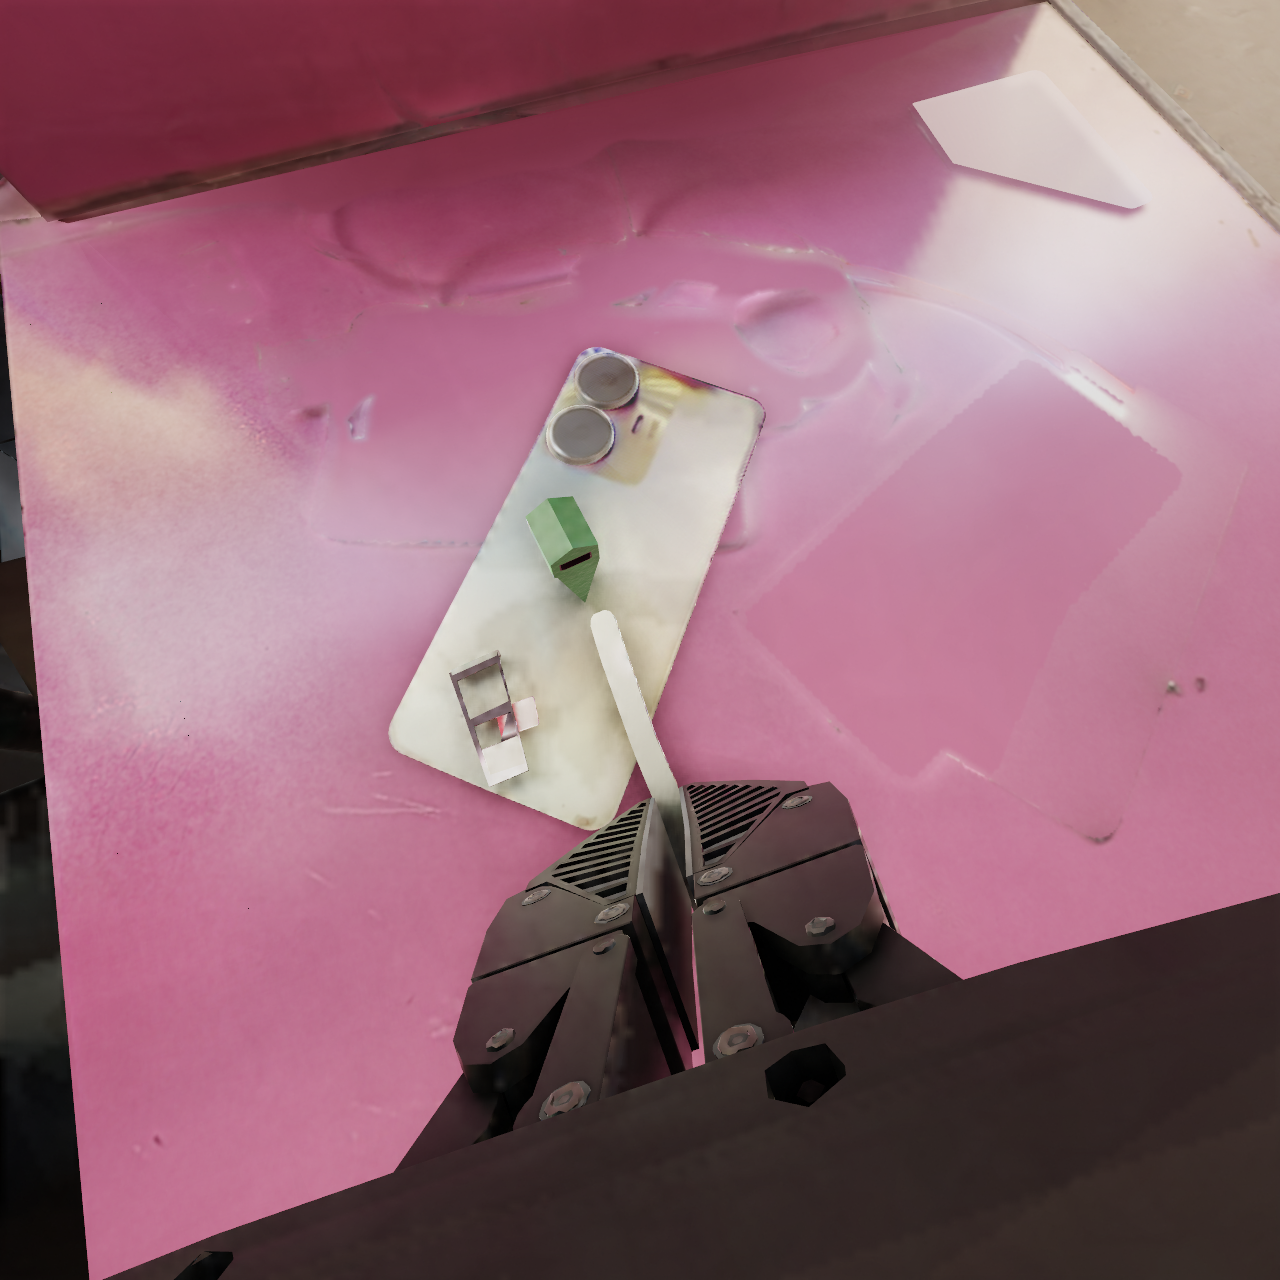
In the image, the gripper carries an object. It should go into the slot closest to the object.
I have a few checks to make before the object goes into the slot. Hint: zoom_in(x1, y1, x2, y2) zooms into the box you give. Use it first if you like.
zoom_in(520, 530, 710, 720)
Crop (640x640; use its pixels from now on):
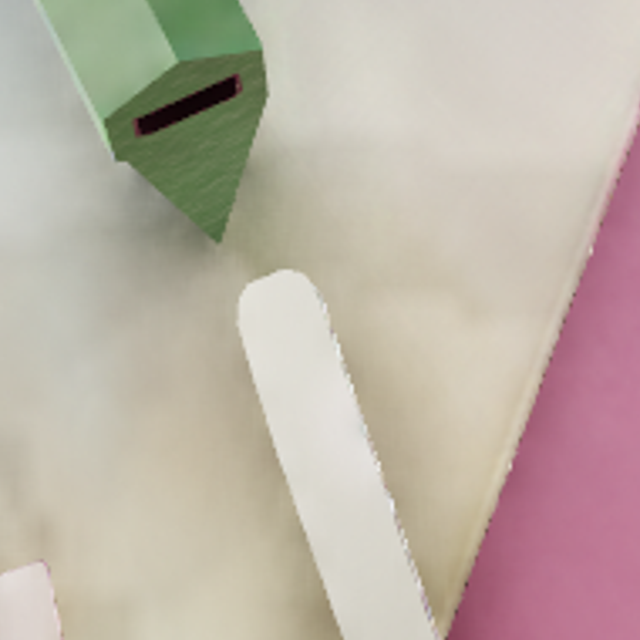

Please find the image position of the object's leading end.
(269, 278)

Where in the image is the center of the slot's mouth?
(188, 106)

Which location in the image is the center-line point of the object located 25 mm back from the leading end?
(371, 563)

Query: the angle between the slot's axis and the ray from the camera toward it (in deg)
65°

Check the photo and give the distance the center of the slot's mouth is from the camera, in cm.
16.9 cm

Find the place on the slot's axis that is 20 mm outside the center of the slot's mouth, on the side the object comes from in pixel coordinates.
(292, 308)

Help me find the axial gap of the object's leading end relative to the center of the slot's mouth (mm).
16.0 mm

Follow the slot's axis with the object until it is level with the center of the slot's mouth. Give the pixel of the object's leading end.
(188, 120)

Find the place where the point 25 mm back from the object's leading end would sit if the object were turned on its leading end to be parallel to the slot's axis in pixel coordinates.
(405, 543)

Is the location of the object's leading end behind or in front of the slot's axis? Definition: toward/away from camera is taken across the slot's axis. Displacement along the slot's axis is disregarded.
Behind

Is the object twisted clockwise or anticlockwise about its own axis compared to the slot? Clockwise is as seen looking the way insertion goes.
Anticlockwise

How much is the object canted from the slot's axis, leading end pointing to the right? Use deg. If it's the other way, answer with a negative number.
+7

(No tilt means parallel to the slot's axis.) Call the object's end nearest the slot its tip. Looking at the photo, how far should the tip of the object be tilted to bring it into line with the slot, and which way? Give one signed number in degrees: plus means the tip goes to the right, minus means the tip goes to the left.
-7°

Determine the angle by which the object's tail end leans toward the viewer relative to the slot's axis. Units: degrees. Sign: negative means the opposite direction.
-5

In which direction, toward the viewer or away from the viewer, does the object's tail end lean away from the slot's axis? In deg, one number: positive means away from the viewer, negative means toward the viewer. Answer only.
+5

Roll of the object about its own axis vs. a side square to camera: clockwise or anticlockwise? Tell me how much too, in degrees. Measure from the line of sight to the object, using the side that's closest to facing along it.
Anticlockwise, 11°

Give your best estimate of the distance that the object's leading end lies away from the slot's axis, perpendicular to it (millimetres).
2.4 mm
